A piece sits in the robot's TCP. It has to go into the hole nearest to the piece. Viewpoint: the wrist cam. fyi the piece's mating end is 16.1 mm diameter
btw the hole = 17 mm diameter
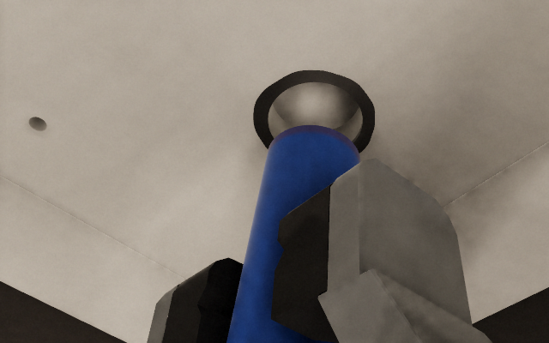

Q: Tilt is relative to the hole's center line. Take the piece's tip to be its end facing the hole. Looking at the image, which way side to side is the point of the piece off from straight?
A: Right
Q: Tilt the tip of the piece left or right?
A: Left
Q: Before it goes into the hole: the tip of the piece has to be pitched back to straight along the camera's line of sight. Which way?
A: Away from the lens
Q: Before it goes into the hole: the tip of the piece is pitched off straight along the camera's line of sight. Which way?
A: Toward the lens
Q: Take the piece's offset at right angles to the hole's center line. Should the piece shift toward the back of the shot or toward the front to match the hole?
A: Toward the front
